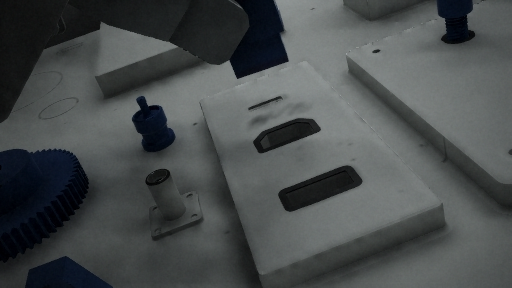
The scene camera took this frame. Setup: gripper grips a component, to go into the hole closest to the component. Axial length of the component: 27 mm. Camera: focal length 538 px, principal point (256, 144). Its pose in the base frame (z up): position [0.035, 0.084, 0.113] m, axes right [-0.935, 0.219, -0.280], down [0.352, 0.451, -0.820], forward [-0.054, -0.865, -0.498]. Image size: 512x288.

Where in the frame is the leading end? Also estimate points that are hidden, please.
(262, 65)

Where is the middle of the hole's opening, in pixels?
(285, 133)

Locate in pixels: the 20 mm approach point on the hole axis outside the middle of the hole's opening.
(269, 83)

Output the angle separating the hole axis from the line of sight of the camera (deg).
60°

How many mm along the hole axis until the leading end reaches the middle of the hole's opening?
26.1 mm

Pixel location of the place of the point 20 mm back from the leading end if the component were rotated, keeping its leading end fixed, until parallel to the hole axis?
(244, 8)

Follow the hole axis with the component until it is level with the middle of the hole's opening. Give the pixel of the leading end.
(282, 131)

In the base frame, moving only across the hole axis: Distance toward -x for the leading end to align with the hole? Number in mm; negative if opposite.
0.4

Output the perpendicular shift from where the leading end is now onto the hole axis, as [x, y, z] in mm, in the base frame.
[-0.4, 1.7, 0.0]

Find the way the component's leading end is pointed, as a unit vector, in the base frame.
[-0.06, 0.00, -1.00]

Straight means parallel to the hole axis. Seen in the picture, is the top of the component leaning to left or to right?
left

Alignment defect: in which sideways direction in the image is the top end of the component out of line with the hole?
Left
